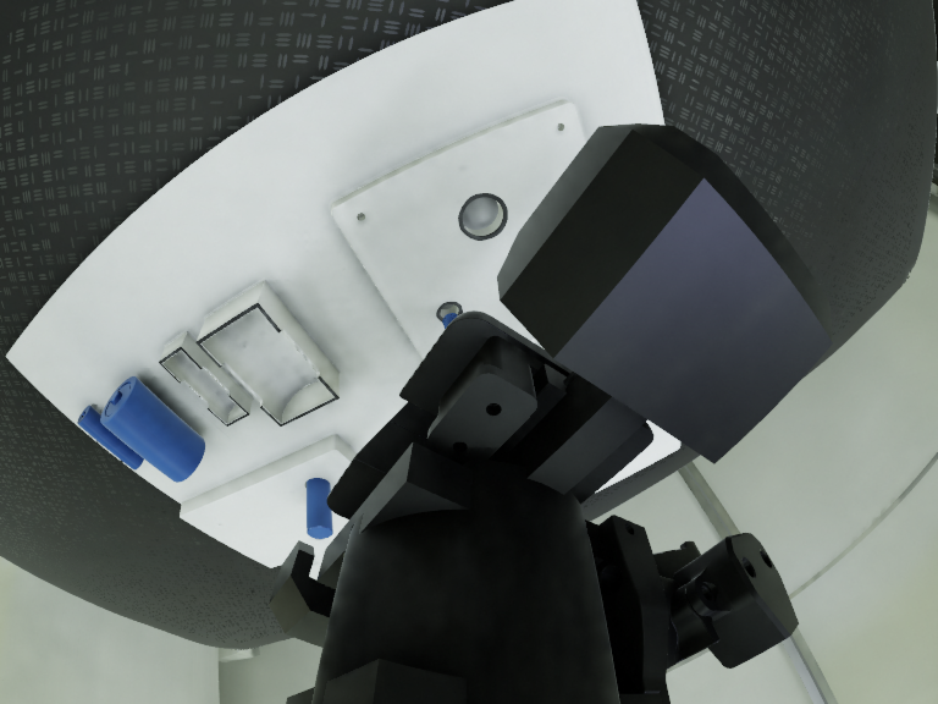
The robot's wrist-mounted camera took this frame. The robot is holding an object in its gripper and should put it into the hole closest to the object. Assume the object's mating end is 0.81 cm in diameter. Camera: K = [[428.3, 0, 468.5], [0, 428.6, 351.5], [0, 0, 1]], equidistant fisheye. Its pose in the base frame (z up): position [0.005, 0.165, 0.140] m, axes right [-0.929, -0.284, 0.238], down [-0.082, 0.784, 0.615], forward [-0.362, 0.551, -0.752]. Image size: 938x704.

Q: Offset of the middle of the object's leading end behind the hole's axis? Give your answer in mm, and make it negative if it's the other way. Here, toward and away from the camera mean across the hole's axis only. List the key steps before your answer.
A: Leading end at (451, 320), hole at (449, 312)
Gap along the axis ≈ 13.8 mm
Pushed straight in, it lands at (445, 303)
Its miss has a component of 9.9 px toward the viewer
Scale that way ≈ 1.74 px/mm
Offset = 9.9 / 1.74 = 5.7 mm
Answer: -5.7
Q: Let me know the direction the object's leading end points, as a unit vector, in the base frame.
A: [0.10, -0.05, -0.99]
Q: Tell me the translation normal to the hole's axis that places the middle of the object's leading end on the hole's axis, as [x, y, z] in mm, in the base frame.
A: [-3.6, 4.5, 0.0]
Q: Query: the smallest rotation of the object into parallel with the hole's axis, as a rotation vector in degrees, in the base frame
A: [3, 6, 0]
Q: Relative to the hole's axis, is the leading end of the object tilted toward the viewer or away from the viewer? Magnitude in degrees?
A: Can't tell exactly from this view: somewhere between 31° toward and 2° toward. I'd look again from closer, or from another side.
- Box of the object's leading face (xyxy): [442, 312, 459, 327]
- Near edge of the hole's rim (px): (447, 305)
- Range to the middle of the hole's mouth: 20.4 cm
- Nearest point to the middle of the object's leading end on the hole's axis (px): (456, 329)
